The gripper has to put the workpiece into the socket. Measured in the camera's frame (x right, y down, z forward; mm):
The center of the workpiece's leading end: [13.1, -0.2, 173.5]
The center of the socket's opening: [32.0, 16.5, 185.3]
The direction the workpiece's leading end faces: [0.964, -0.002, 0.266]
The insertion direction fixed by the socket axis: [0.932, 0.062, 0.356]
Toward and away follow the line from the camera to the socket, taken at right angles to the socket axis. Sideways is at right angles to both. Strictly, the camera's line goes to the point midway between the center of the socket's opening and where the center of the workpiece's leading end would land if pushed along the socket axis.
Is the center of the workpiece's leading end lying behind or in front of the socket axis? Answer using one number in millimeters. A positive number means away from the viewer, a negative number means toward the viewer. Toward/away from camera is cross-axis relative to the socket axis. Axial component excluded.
-4.6

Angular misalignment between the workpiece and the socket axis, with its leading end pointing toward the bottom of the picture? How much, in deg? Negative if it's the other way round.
-4

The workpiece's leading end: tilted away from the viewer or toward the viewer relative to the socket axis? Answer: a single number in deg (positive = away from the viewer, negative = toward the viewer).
-6

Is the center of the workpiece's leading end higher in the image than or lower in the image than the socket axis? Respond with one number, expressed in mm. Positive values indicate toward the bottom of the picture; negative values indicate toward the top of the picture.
-15.2
